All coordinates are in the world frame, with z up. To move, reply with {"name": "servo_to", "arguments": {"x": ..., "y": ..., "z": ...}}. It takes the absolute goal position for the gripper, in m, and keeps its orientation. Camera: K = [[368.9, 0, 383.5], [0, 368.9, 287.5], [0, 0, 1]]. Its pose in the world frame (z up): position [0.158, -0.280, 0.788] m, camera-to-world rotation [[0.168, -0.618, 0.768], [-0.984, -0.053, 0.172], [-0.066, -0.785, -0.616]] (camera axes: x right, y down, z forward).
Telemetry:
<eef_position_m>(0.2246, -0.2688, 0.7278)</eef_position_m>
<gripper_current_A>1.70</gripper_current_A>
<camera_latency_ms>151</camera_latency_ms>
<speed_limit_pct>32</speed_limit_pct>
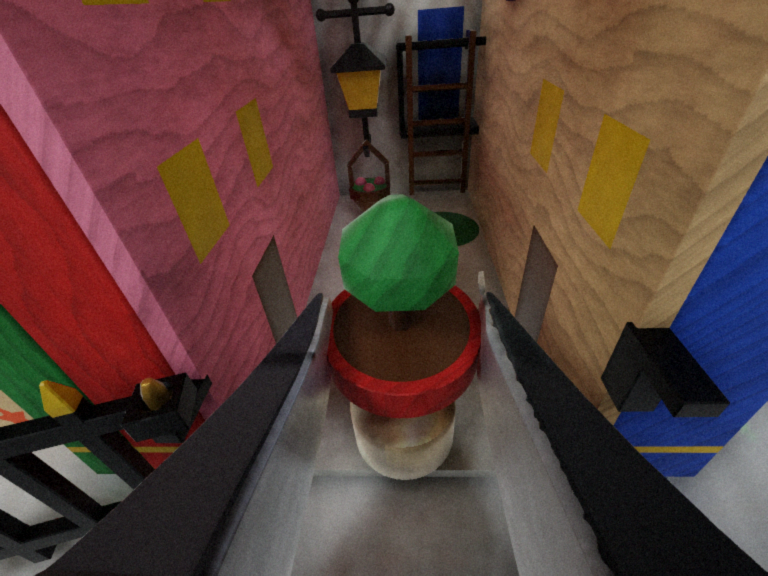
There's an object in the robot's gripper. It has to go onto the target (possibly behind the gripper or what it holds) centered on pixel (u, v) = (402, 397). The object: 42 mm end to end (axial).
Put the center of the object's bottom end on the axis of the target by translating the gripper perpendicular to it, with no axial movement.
{"name": "servo_to", "arguments": {"x": 0.2228, "y": -0.2685, "z": 0.7278}}
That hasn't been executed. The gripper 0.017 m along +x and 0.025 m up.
{"name": "servo_to", "arguments": {"x": 0.2416, "y": -0.2688, "z": 0.7528}}
